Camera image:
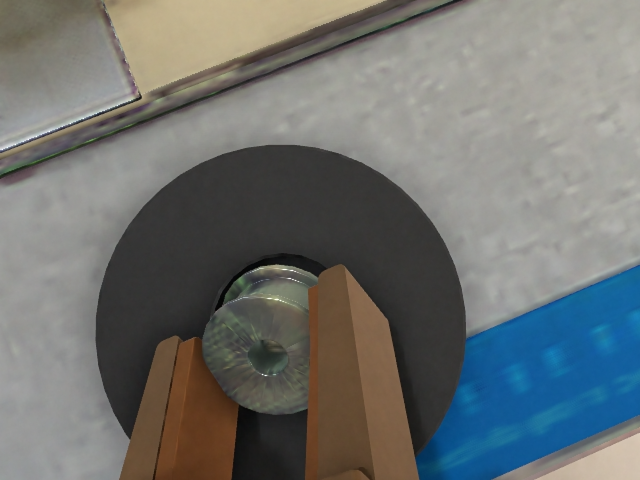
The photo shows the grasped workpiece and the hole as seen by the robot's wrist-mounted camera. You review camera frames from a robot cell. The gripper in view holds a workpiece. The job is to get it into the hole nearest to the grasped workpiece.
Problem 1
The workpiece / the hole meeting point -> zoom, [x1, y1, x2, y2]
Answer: [120, 190, 410, 480]
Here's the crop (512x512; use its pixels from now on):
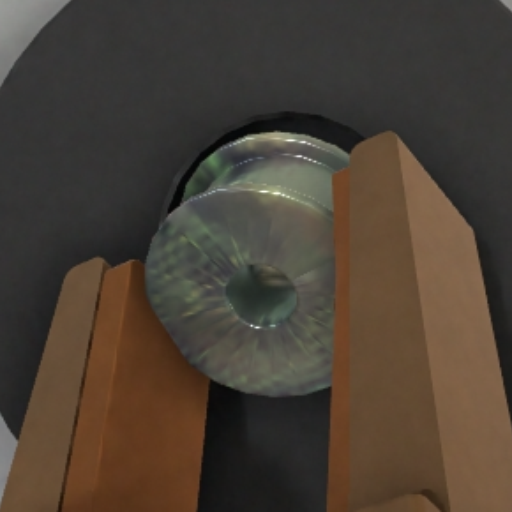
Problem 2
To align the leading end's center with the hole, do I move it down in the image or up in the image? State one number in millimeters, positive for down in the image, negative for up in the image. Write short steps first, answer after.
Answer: Leading end at (289,233), hole at (287,240)
Gap along the axis ≈ 8.8 mm
Pushed straight in, it lands at (289,233)
Its miss has a component of 7.2 px up in the image
Scale that way ≈ 10.31 px/mm
Offset = 7.2 / 10.31 = 0.7 mm
Final answer: 0.7
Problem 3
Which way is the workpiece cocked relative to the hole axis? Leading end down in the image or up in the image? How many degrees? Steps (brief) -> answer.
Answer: Leading end at (289,233)
10 mm back along its center line: (263,291)
If it were straight, that would be at (289,233)
The difference has a component of 59.0 px down in the image
At about 12.02 px/mm, that's 59.0 / 12.02 = 4.9 mm
Its tail end leans asin(4.9 / 10) = 29° that way, so its leading end points up in the image
Final answer: up, 29°
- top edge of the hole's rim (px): (288,111)
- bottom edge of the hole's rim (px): (286,372)
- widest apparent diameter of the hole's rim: 261 px
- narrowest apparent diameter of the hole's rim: 257 px
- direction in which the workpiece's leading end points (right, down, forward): [0.18, -0.40, 0.90]
